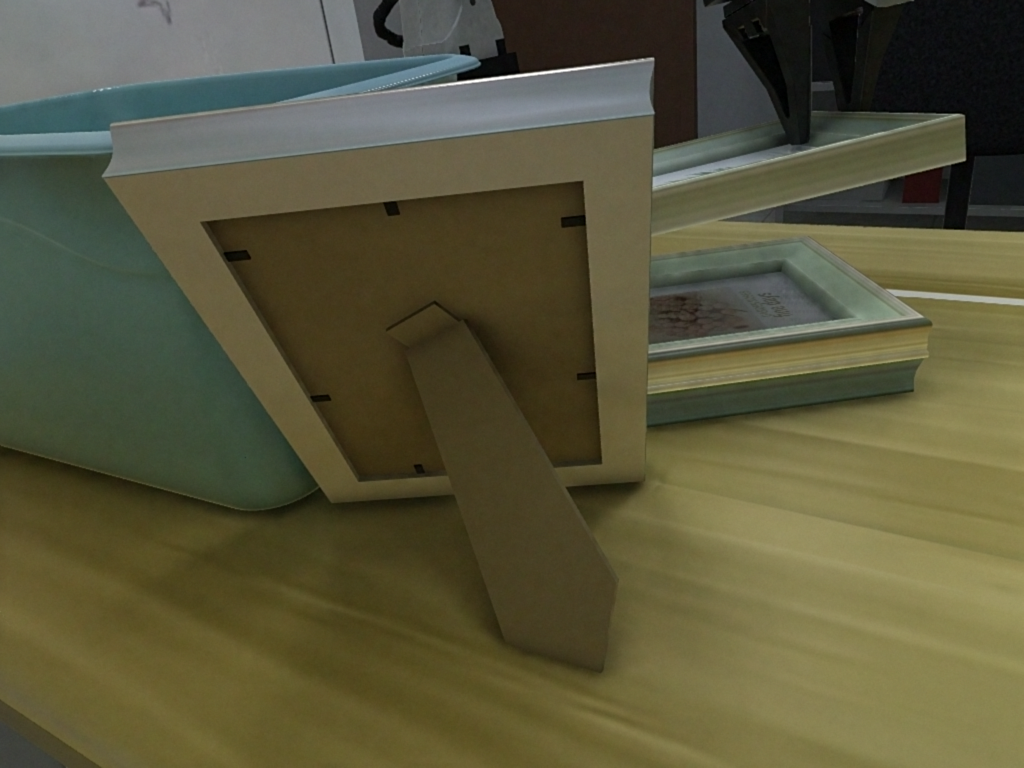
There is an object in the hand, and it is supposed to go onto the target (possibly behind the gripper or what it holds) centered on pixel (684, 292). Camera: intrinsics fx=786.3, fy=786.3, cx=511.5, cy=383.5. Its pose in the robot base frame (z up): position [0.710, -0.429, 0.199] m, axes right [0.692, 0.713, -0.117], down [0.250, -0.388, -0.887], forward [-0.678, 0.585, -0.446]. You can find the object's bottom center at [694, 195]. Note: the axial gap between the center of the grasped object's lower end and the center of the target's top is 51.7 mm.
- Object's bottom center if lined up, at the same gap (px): [682, 197]
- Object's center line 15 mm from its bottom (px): [690, 166]
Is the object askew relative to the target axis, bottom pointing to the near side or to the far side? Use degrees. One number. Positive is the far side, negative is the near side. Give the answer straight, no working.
-5
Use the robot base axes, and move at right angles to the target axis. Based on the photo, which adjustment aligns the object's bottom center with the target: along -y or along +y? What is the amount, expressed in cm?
-y, 0.5 cm
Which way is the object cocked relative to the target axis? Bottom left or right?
Right
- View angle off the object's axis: 80°
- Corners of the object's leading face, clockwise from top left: [501, 220], [816, 144], [965, 160], [523, 267]
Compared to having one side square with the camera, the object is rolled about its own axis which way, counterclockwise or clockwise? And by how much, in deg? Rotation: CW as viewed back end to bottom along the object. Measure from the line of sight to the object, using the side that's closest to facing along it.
Counterclockwise, 16°
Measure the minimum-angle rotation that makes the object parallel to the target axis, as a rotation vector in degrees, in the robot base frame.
[0, 8, 0]
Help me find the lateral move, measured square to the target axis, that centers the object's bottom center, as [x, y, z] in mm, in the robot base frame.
[-4.0, -4.6, 0.0]
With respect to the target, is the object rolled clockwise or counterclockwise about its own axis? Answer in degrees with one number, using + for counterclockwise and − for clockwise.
+2
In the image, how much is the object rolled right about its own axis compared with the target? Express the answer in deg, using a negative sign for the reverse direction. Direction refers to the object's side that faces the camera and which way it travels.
+2
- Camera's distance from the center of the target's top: 43.7 cm
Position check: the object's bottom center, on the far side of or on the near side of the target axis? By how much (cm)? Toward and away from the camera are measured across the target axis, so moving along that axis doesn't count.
Far side, 0.1 cm
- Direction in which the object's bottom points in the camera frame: [0.22, 0.91, 0.34]
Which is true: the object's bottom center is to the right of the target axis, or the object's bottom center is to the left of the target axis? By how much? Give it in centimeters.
Right, 0.6 cm
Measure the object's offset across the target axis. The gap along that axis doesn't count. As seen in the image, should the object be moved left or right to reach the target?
Left
